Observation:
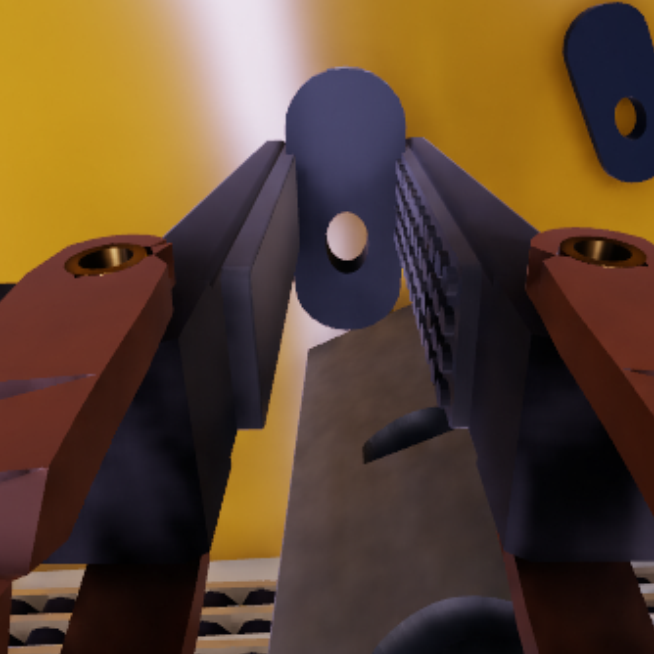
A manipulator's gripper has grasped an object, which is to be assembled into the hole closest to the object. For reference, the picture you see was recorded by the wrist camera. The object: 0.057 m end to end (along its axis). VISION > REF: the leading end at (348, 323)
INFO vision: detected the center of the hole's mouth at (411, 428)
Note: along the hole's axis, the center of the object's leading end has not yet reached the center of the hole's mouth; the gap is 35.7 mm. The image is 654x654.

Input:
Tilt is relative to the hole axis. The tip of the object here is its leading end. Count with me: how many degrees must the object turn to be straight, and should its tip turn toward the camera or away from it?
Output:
10.3 degrees, toward the camera.
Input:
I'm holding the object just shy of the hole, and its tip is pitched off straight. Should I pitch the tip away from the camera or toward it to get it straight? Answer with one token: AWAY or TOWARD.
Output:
TOWARD
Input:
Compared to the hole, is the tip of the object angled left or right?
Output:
Left.
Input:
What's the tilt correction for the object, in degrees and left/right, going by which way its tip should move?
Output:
24.8° right
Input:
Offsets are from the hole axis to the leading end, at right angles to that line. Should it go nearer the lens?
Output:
No
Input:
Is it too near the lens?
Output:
Yes
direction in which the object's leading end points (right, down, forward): [0.02, 0.93, 0.36]
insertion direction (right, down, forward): [0.46, 0.84, 0.27]
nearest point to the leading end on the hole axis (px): (347, 318)
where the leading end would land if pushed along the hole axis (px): (413, 434)
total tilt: 26.7 degrees
